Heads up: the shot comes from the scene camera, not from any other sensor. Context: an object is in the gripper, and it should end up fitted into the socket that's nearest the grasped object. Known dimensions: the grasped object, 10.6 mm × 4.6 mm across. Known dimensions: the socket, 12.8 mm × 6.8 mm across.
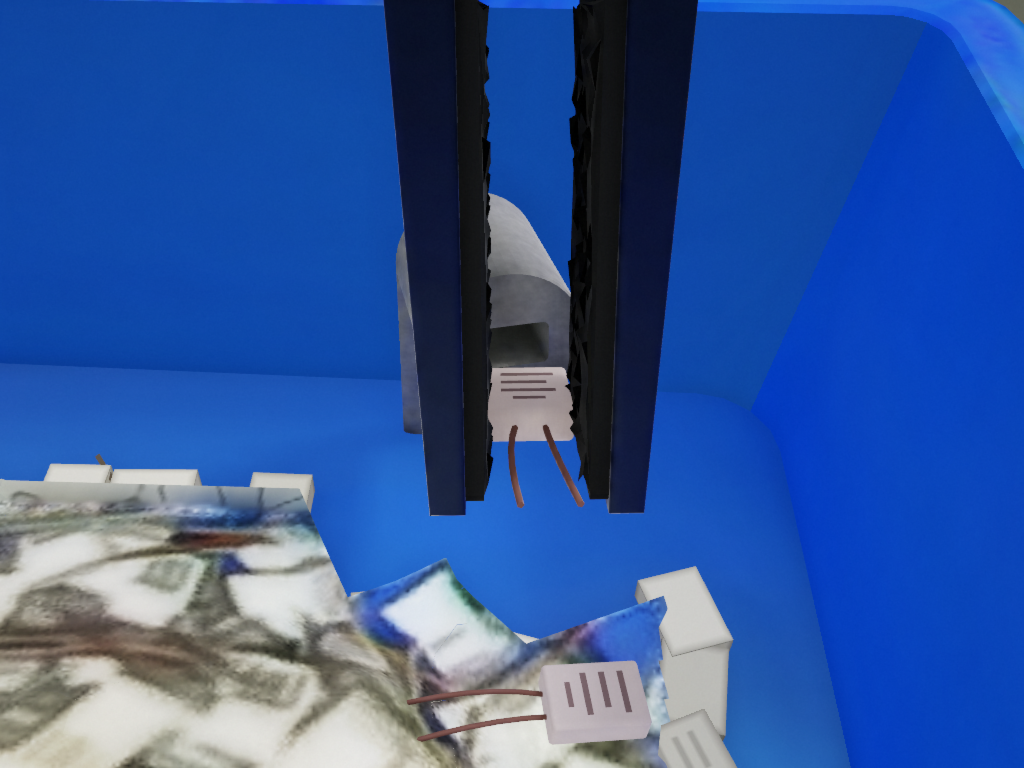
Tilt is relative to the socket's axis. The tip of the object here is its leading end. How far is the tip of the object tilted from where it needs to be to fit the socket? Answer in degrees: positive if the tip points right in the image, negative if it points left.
+6°
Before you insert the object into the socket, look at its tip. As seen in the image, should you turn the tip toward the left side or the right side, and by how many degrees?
The left side, 6 degrees
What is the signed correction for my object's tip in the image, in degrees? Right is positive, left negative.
-6°
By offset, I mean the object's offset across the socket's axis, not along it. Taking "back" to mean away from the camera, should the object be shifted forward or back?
back
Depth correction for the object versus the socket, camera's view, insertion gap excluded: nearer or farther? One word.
farther
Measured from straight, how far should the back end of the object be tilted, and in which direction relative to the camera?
17°, away from the camera
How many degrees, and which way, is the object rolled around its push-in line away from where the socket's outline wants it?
2° clockwise.
